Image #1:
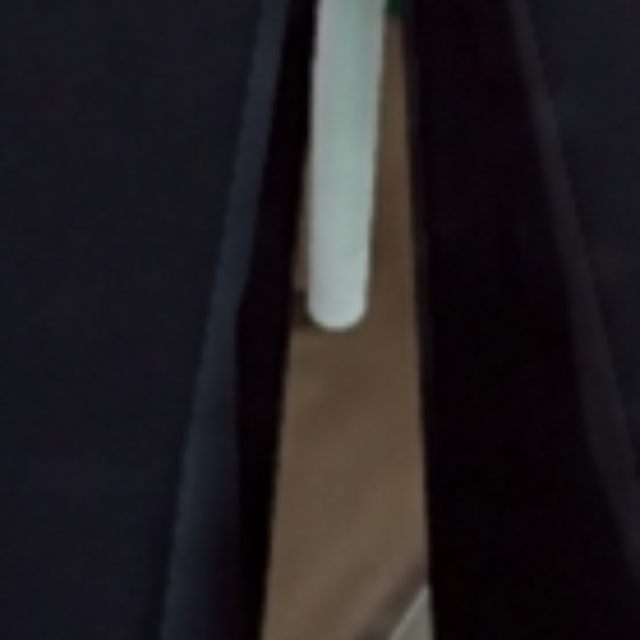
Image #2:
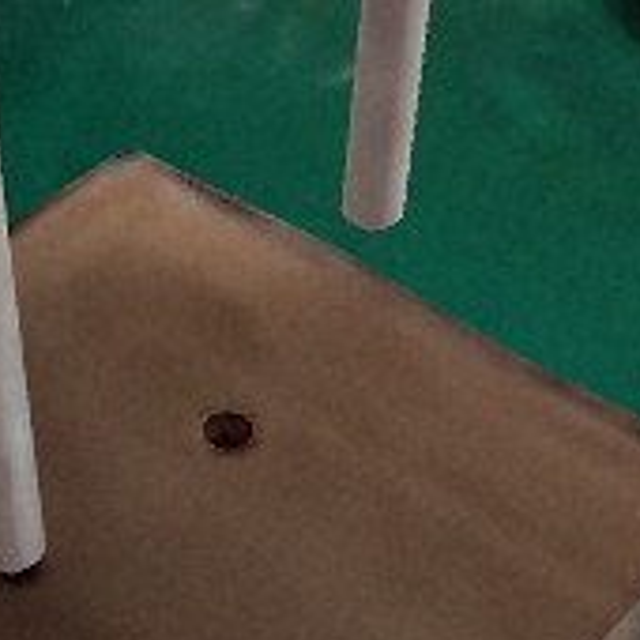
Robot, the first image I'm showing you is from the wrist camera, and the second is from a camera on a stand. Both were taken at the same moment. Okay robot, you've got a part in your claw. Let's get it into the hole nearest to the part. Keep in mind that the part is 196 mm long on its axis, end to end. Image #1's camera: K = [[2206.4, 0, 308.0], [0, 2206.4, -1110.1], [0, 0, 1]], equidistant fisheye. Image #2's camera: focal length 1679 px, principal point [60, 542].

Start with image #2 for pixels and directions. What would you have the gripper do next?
Move the part 10.0 mm left and 2.4 mm closer to the camera. Then push it straight in.

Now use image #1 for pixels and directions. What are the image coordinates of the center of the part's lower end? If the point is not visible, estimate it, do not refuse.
[336, 307]

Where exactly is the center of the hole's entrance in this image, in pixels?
[299, 308]

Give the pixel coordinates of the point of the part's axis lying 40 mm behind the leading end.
[346, 75]

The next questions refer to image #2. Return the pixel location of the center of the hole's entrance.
[227, 430]

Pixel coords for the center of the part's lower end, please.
[371, 216]

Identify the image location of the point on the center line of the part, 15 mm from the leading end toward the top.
[390, 46]

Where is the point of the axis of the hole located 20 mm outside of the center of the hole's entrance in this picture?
[238, 250]

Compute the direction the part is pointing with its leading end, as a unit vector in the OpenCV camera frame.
[0.05, 0.66, 0.75]

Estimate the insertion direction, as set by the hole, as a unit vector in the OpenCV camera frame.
[0.03, 0.65, 0.76]

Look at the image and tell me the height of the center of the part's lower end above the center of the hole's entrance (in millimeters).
22.3 mm

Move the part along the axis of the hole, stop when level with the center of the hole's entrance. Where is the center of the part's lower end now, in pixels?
[345, 420]

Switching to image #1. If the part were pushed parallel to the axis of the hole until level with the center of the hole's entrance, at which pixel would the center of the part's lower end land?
[332, 400]
